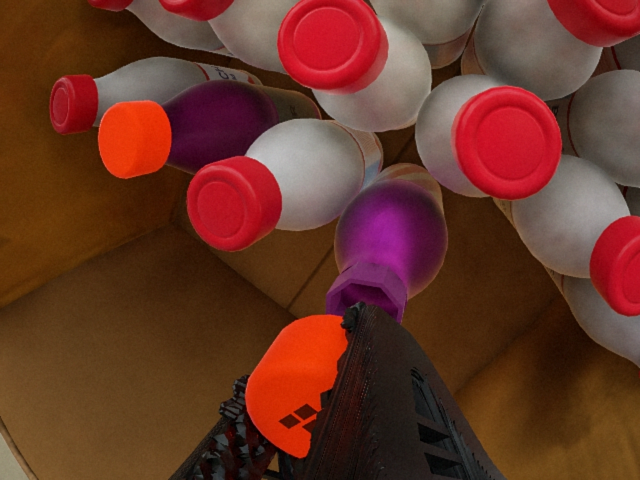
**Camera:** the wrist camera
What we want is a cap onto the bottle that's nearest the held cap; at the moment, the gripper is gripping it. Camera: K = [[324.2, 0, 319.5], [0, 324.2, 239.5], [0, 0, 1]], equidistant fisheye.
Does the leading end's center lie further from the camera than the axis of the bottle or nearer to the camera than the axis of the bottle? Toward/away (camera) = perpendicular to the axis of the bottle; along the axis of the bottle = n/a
Nearer

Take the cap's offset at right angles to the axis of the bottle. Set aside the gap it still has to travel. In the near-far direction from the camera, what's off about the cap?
It's too near the camera.

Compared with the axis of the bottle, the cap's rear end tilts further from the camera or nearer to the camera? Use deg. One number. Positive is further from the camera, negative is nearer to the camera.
-3.6

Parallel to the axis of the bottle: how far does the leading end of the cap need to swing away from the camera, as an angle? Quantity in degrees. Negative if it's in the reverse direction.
-3.6

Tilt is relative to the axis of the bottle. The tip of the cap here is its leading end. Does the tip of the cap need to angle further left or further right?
Further right

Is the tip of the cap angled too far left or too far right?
Too far left

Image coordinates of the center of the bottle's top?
[362, 315]

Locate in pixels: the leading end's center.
[335, 373]

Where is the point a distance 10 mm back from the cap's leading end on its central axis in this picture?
[322, 404]

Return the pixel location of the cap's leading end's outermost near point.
[357, 320]

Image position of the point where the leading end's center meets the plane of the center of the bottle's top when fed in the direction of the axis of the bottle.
[364, 305]

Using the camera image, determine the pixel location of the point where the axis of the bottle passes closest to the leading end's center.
[334, 383]
